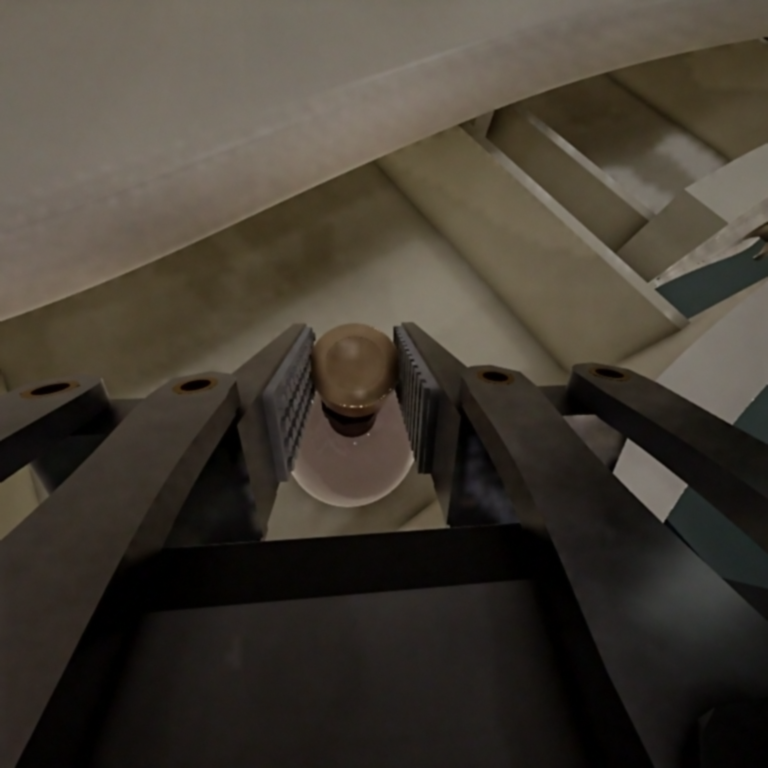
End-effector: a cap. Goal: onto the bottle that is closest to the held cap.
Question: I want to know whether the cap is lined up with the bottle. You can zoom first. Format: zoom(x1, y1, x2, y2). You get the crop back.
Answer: zoom(290, 330, 420, 460)
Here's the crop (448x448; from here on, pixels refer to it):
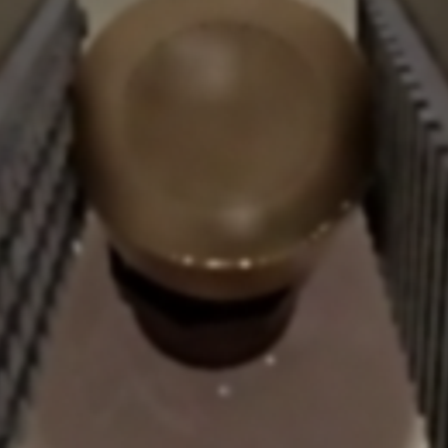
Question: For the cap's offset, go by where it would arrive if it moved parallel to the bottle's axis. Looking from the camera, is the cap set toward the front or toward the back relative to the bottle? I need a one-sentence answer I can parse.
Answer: It is set toward the back.
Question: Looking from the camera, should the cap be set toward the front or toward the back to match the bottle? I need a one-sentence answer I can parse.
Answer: It should be set toward the front.
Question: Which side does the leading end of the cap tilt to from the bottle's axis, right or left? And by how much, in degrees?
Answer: right, 1°
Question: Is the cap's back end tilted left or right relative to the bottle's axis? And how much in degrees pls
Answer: left, 1°
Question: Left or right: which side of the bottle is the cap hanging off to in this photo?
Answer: right
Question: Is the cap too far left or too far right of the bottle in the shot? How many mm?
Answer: Right, 2 mm
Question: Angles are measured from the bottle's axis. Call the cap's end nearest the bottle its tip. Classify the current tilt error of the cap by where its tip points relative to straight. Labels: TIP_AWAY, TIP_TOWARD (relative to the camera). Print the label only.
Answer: TIP_AWAY
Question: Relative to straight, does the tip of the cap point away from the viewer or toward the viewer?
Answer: away
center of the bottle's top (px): (212, 219)
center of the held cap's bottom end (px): (227, 165)
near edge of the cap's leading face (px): (230, 302)
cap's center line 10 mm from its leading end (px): (225, 131)
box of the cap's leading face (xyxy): [88, 40, 365, 301]
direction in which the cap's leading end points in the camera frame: [-0.07, 0.31, 0.95]
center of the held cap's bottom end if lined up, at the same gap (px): (211, 209)
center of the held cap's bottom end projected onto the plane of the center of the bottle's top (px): (227, 177)
